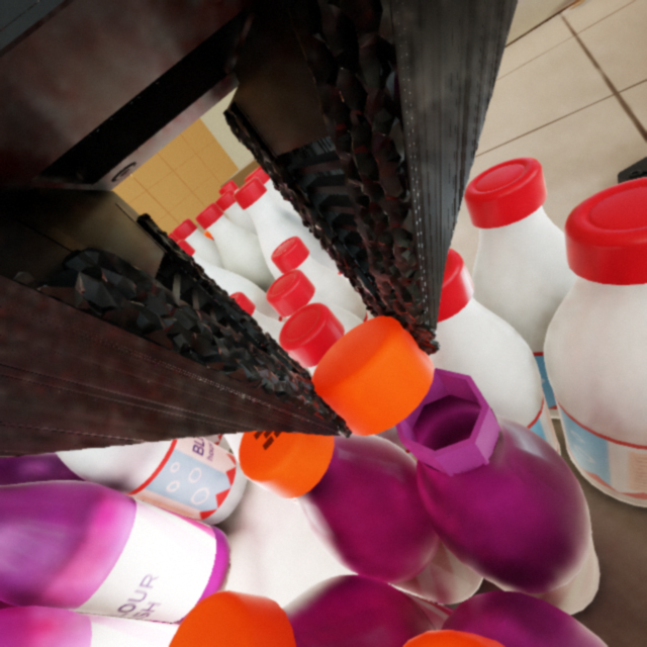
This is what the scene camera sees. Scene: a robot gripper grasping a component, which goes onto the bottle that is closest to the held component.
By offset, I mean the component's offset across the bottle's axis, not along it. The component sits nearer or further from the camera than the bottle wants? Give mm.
Further, 9.6 mm.
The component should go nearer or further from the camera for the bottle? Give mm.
Nearer, 9.6 mm.
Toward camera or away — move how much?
9.6 mm toward the camera.
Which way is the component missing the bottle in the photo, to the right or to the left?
It's missing it to the left.
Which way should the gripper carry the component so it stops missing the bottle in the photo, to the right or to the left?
It should carry it to the right.
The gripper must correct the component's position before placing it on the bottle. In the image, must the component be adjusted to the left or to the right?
To the right
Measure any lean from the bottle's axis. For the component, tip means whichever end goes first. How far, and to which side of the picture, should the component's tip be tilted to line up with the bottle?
2° to the left
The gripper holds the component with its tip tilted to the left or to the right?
The tip is tilted to the right.
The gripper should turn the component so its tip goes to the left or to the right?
So the tip goes to the left.
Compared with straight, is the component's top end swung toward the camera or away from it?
The top end is swung away from the camera.
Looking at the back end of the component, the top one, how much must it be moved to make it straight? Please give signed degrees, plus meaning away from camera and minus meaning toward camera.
-18°
